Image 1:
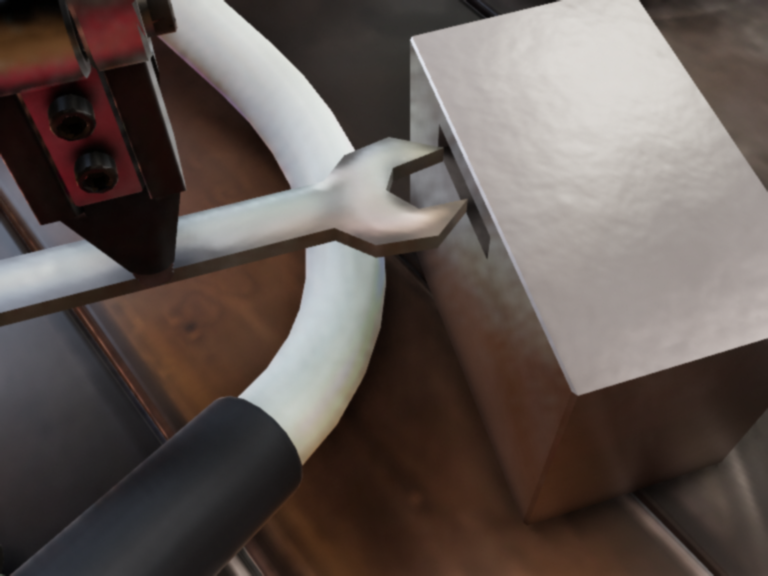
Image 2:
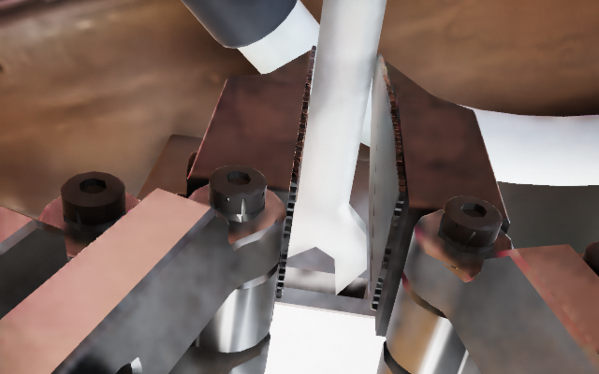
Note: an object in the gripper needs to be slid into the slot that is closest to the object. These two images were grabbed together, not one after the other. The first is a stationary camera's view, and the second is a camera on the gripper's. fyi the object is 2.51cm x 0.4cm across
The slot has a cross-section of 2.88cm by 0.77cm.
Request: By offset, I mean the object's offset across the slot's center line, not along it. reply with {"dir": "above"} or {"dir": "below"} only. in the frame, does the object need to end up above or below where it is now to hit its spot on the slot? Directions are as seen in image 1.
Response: {"dir": "below"}
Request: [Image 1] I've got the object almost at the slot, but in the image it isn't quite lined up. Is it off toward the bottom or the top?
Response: top
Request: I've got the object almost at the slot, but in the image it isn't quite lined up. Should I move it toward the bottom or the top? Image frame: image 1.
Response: bottom
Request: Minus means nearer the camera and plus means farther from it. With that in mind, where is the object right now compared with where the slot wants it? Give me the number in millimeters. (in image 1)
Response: -3.4 mm
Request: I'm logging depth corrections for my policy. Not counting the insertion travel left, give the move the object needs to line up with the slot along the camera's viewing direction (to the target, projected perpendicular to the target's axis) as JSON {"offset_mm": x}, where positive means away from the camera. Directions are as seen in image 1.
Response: {"offset_mm": 3.4}
